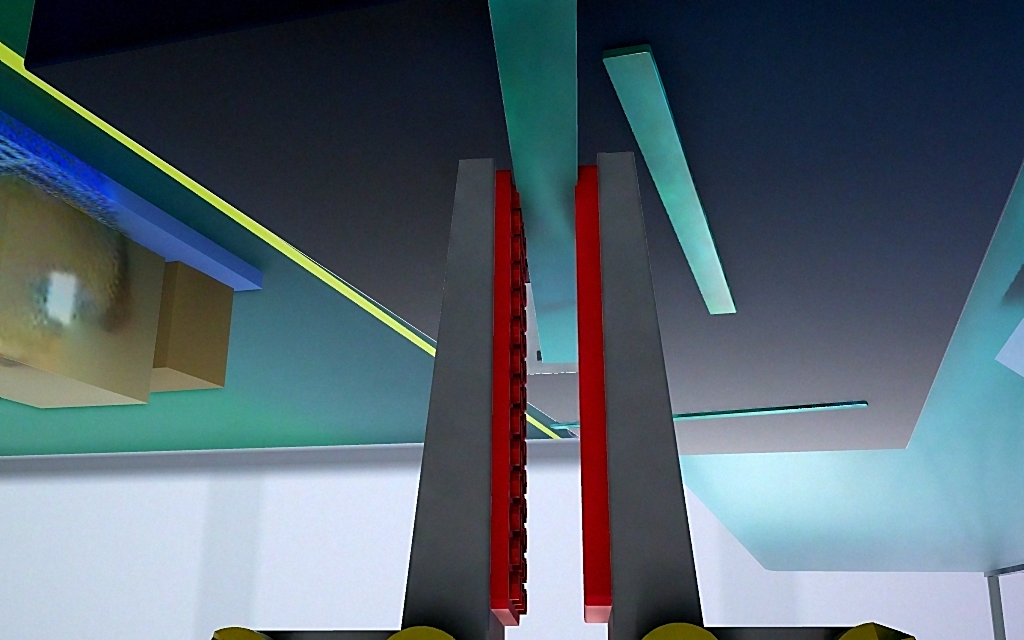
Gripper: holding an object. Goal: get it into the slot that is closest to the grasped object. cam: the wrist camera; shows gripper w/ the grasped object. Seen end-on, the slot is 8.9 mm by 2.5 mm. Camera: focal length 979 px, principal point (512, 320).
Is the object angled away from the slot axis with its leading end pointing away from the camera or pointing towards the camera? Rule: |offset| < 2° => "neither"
away
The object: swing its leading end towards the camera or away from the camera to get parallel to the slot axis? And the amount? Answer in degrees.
towards, 19°
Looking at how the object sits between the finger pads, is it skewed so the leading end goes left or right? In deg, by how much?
0°
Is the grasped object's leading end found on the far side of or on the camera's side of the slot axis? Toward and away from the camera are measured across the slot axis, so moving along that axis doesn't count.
camera's side
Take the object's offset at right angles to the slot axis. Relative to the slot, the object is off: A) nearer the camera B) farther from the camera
A
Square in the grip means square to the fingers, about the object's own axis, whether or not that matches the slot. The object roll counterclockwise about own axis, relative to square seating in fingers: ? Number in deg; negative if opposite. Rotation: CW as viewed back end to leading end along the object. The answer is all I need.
1
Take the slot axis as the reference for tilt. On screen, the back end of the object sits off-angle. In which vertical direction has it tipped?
Up
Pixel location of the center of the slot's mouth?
(555, 354)
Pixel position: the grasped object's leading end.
(560, 359)
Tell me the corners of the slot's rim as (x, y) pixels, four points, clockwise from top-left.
(536, 350), (573, 348), (573, 359), (537, 361)
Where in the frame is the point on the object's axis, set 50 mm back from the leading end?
(555, 289)
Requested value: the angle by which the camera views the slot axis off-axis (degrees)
16°
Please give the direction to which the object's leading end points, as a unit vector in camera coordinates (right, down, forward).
[0.07, 0.28, 0.96]
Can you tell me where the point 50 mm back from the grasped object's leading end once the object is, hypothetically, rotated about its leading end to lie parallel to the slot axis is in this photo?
(488, 384)
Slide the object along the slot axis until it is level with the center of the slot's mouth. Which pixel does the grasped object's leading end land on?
(573, 354)
